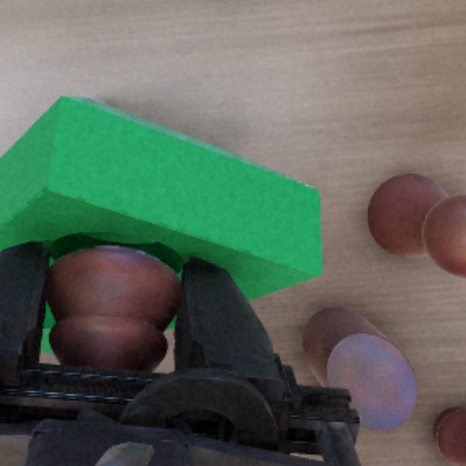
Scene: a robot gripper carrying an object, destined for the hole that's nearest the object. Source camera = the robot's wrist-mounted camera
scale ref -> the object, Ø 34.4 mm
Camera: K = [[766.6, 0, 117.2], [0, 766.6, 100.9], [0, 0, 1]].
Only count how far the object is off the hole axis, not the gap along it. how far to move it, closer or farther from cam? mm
farther, 8 mm
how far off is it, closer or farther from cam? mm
closer, 8 mm
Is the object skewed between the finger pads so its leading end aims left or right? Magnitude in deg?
right, 1 degree
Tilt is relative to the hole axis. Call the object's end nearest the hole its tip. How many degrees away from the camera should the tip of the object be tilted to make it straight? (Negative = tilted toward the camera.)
-6°
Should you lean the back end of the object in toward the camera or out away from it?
away
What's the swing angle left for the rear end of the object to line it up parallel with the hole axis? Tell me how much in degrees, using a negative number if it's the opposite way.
1
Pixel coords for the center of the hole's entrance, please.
(115, 258)
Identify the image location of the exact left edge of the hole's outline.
(48, 250)
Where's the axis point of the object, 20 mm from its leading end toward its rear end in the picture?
(107, 347)
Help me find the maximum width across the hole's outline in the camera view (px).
137 px
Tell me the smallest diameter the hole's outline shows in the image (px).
48 px
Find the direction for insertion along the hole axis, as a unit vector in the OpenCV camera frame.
[0.10, -0.85, 0.52]
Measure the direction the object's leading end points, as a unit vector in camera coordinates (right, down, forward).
[0.08, -0.79, 0.61]
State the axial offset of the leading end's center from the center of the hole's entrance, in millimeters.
6 mm
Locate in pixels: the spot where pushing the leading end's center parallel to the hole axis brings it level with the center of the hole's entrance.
(117, 247)
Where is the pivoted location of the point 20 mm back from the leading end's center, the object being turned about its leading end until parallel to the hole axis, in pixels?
(106, 349)
